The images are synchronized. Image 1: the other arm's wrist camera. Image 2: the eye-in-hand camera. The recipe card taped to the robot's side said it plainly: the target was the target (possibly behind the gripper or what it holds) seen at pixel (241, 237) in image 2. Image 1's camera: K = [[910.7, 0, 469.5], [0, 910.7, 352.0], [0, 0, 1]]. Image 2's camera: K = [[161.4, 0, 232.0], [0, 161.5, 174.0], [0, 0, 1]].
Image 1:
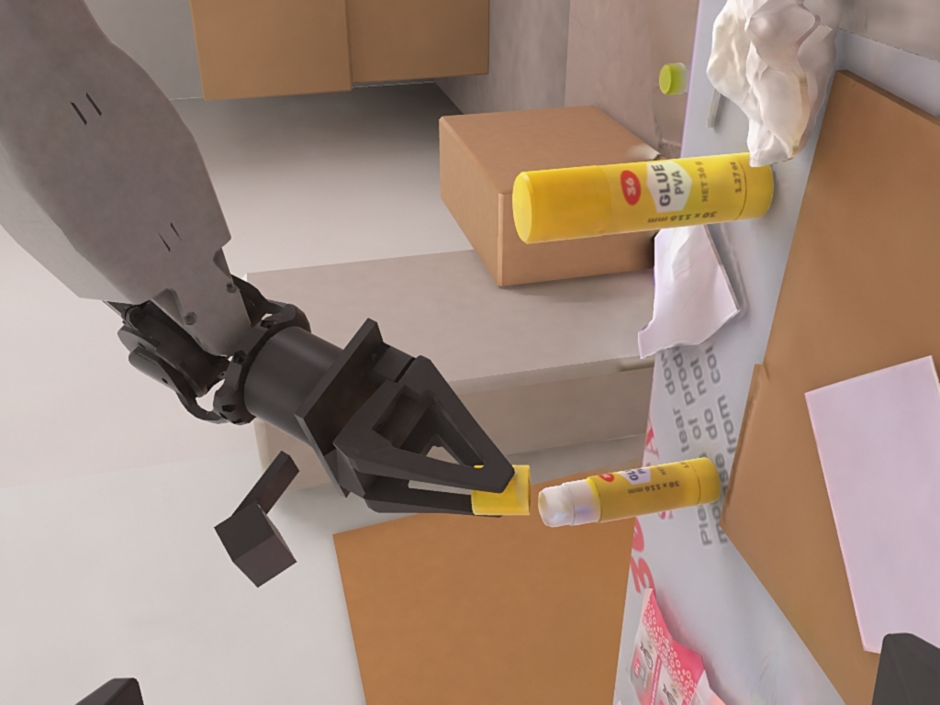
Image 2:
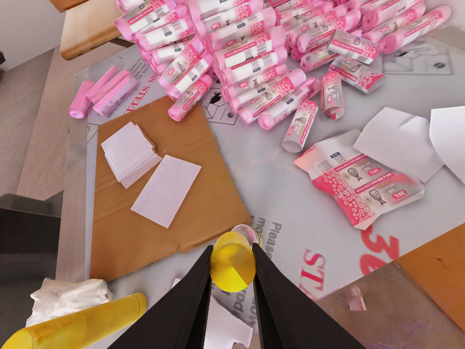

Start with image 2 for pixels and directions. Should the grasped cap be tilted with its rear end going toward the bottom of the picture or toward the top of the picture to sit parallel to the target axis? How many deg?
up, 16°
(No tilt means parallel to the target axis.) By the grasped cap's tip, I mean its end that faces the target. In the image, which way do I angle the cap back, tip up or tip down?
Tip down
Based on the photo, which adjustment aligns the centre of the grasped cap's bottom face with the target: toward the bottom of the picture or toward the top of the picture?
up
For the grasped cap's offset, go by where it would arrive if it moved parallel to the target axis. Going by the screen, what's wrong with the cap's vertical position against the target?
It's low
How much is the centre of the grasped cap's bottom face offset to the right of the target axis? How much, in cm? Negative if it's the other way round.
-0.60
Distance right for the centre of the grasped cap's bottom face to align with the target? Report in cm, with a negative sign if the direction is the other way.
0.60
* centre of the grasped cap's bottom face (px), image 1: [529, 490]
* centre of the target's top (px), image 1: [541, 509]
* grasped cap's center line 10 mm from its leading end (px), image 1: [509, 490]
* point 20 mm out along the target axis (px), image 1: [504, 515]
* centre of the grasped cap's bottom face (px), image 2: [232, 250]
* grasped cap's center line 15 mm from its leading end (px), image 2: [232, 257]
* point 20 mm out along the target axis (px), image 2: [236, 235]
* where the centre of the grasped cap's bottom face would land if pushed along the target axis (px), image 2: [233, 250]
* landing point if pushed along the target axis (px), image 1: [538, 488]
